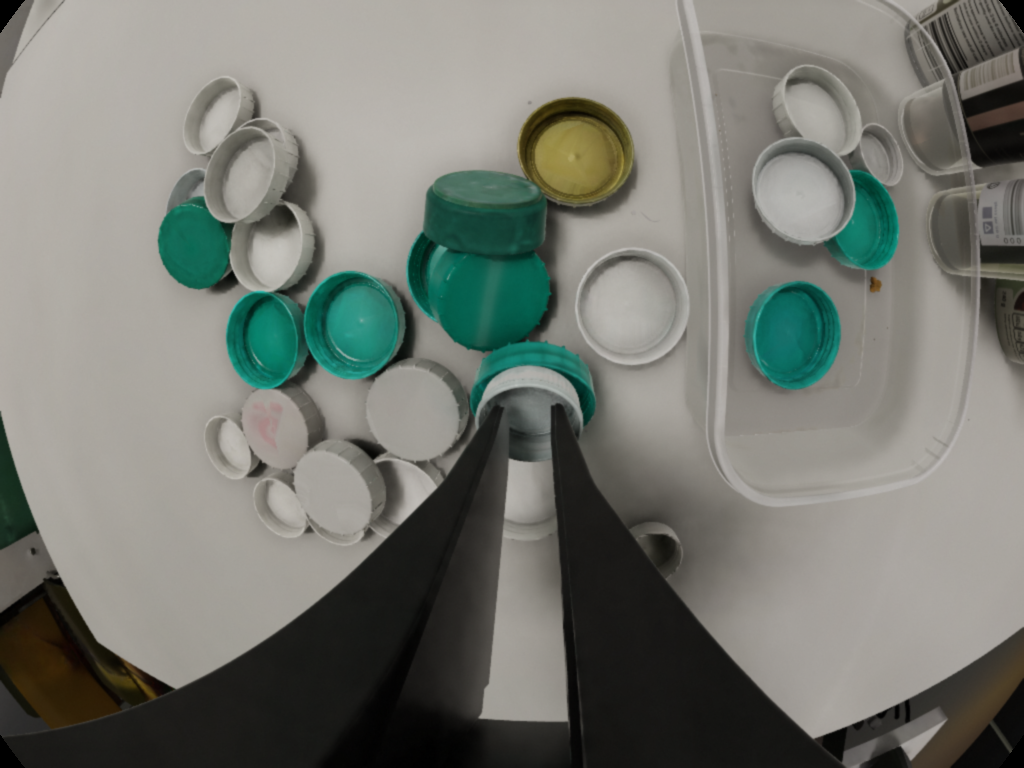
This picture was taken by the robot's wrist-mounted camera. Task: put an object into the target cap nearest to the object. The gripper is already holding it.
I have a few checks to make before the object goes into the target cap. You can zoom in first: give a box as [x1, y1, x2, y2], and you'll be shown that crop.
[380, 230, 660, 510]
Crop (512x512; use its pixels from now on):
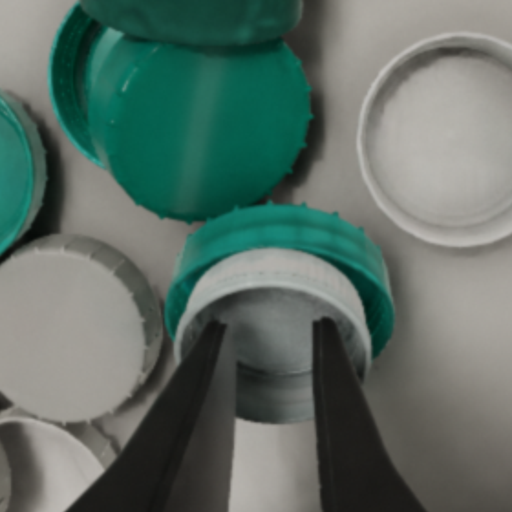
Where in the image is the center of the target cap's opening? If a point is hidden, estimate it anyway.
(278, 326)
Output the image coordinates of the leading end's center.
(276, 312)
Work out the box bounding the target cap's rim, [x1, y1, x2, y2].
[169, 251, 388, 385]
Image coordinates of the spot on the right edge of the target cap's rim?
(389, 331)
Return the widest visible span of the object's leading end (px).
174 px
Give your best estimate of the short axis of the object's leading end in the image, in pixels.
131 px
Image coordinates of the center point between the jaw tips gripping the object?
(276, 333)
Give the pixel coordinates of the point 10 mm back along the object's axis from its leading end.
(272, 359)
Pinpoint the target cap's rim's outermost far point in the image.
(275, 385)
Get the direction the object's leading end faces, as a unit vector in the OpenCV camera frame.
[0.09, -0.63, 0.77]
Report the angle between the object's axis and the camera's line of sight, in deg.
42°
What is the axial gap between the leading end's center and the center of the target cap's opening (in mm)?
10.7 mm
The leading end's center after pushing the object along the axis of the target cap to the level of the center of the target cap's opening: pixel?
(278, 259)
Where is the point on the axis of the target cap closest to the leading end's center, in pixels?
(276, 376)
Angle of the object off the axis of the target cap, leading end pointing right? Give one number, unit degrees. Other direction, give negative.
+1
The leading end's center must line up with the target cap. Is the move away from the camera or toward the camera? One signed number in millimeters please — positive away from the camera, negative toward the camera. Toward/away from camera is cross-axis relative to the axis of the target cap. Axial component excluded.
+17.6
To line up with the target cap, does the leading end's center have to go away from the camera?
Yes
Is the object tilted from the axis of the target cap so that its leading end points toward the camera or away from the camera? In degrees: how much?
Away, 11°
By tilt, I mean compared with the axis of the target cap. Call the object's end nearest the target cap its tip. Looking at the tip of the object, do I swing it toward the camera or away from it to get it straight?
Toward
